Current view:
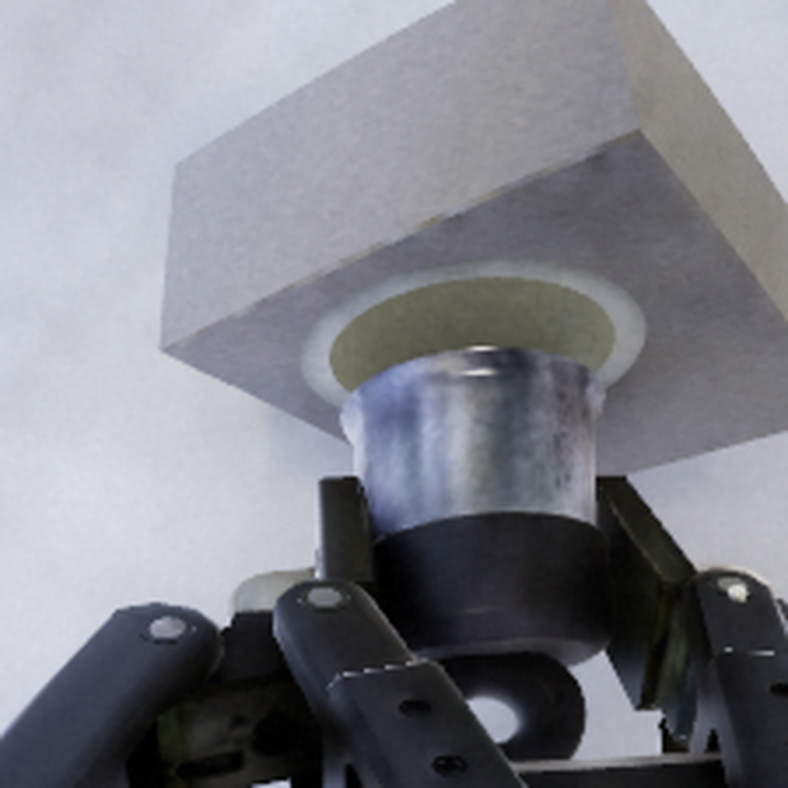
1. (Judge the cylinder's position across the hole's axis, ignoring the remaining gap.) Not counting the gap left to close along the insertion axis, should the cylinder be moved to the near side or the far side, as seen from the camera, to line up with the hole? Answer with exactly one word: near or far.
near
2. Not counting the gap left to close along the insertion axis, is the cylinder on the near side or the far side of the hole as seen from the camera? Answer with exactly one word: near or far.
far
